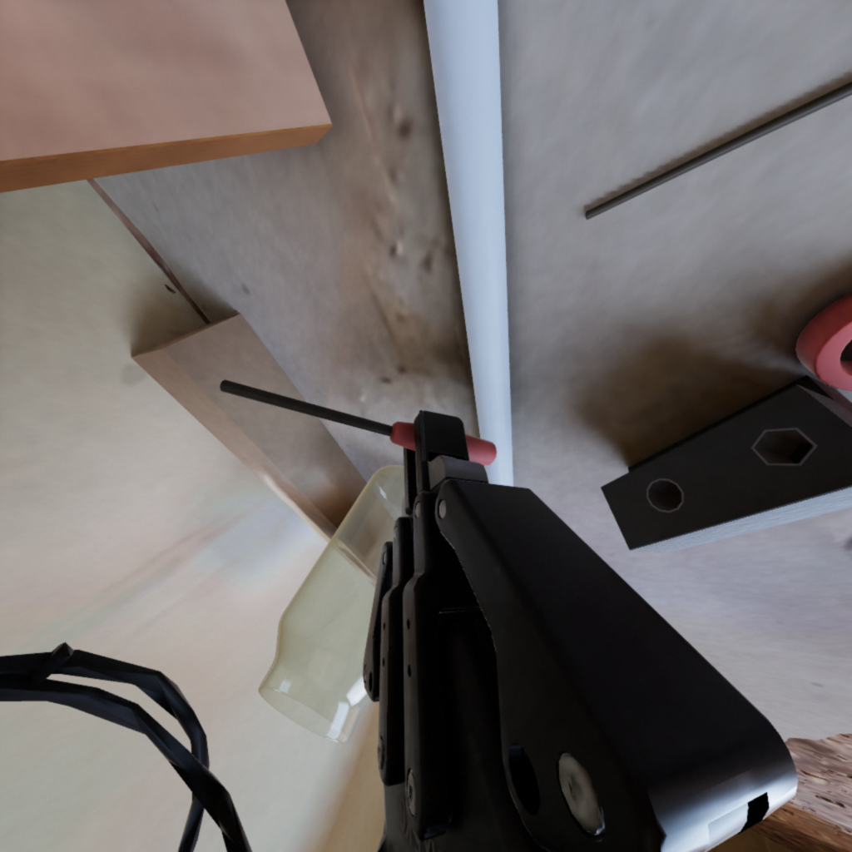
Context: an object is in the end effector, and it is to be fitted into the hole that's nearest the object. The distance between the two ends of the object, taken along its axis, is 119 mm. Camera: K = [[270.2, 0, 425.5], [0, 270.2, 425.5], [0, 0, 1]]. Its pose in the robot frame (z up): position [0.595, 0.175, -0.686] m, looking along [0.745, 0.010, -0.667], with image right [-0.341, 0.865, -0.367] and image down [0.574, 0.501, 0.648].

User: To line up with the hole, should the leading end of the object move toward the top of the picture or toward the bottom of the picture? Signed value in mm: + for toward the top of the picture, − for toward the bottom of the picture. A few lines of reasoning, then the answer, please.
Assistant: Leading end at (492, 454), hole at (664, 495)
Gap along the axis ≈ 115.1 mm
Pushed straight in, it lands at (655, 485)
Its miss has a component of 8.4 px toward the top of the picture
Scale that way ≈ 1.66 px/mm
Offset = 8.4 / 1.66 = 5.1 mm
Final answer: -5.1
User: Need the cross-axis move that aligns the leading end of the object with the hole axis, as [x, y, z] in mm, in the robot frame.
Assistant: [-1.6, 2.9, 6.5]
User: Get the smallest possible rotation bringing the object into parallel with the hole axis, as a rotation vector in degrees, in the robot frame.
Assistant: [-3, 0, 1]
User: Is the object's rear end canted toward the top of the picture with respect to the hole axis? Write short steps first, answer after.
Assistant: Leading end at (492, 454)
50 mm back along its center line: (394, 430)
If it were straight, that would be at (393, 436)
The difference has a component of 6.2 px toward the top of the picture
At about 2.25 px/mm, that's 6.2 / 2.25 = 2.8 mm
Its rear end leans asin(2.8 / 50) = 3° that way, so its leading end points toward the bottom of the picture
Final answer: yes
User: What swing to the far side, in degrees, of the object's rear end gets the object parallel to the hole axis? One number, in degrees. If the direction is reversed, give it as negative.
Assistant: -1
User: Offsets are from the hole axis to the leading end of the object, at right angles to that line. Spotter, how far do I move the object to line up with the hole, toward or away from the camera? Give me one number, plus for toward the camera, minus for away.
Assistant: +5.4 mm
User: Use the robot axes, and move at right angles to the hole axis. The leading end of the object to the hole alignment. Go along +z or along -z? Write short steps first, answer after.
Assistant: Move toward the bottom of the picture ≈ 5.0 mm, along [0.56, 0.34, 0.75]
Move to the far side ≈ -5.4 mm, along [0.83, -0.23, -0.51]
z: 5.0 × 0.75 + -5.4 × -0.51 = 6.5 mm
Final answer: +z
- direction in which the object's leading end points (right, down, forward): [0.93, 0.25, 0.26]
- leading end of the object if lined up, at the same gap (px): (496, 466)
